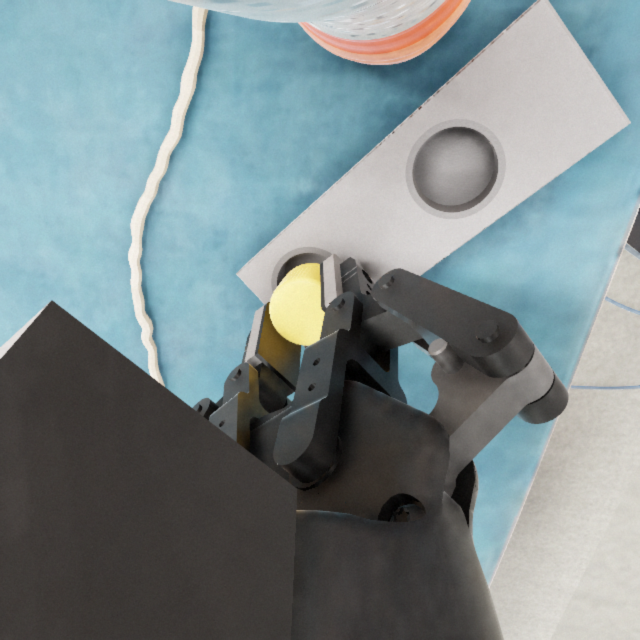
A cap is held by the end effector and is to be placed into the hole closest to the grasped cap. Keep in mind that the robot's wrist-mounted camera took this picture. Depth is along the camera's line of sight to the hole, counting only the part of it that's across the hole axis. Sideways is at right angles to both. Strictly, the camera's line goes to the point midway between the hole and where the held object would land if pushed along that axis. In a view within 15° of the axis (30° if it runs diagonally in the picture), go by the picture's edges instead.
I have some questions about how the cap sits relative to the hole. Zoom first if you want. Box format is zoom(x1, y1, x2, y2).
zoom(230, 190, 370, 330)
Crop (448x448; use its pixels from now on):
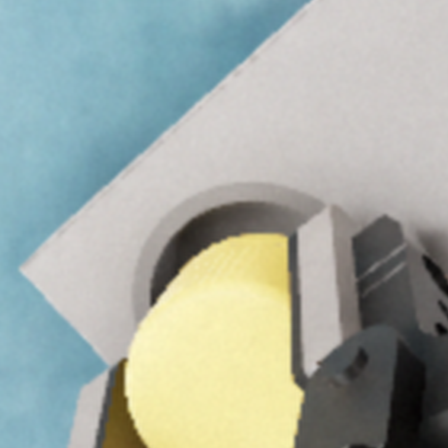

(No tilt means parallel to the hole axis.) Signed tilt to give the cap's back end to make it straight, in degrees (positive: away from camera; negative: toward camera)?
+4.3°

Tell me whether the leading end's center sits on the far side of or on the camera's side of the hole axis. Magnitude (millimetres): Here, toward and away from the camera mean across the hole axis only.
far side, 2.0 mm

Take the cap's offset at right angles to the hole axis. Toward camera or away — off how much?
2.0 mm away from the camera.

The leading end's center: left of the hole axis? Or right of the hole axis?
right

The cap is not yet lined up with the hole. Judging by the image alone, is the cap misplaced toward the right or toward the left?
Toward the right
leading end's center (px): (267, 341)
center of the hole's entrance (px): (259, 310)
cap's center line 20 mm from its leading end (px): (236, 393)
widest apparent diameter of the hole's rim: 227 px
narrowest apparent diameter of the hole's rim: 205 px
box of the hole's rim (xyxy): [150, 201, 371, 412]
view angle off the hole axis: 24.8°
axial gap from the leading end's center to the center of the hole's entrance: 3.0 mm
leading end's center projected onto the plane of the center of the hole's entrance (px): (272, 333)
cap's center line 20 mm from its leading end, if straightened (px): (232, 404)
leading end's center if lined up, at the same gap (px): (254, 318)
